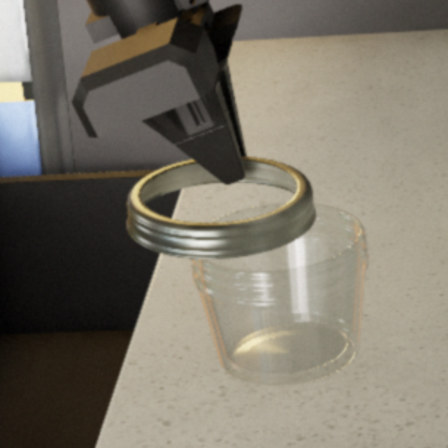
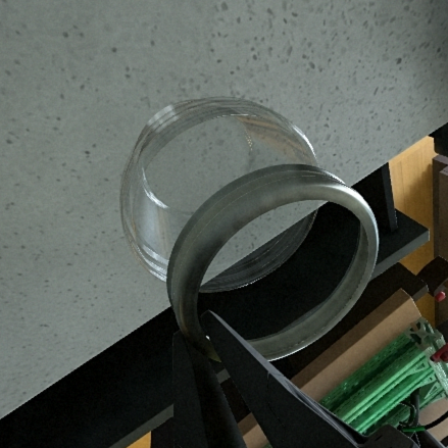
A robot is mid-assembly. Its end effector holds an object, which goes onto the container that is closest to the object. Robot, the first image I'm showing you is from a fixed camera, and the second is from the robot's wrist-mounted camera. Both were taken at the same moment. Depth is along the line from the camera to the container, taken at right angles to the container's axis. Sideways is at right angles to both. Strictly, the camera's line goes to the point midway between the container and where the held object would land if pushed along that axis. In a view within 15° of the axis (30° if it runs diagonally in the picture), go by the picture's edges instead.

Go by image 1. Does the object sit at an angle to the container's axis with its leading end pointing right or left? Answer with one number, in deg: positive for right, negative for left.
-2
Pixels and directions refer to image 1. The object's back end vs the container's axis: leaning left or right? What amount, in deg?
right, 2°
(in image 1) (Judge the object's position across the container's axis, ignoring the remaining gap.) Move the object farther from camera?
No
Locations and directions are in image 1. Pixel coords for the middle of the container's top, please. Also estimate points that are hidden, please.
(277, 235)
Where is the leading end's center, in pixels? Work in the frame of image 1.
(221, 219)
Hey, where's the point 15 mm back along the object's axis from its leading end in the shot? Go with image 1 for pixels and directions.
(219, 190)
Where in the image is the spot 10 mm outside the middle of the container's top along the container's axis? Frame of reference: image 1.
(275, 216)
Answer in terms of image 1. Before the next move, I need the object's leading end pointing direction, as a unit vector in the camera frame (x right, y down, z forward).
[0.07, 0.92, 0.39]
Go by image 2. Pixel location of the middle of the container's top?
(235, 215)
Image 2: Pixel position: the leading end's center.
(274, 264)
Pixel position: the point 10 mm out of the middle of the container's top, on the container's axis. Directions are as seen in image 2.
(244, 227)
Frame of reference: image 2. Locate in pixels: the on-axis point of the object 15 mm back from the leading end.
(291, 286)
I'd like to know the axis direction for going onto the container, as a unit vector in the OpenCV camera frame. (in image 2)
[-0.40, -0.49, 0.77]
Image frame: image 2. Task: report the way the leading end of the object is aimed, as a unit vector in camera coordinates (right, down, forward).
[-0.40, -0.46, 0.79]
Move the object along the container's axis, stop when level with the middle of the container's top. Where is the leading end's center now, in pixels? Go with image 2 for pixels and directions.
(264, 250)
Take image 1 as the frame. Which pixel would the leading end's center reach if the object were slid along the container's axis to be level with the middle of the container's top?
(223, 240)
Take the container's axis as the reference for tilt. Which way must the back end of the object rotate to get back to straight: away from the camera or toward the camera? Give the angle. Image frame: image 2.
Away from the camera, 2°
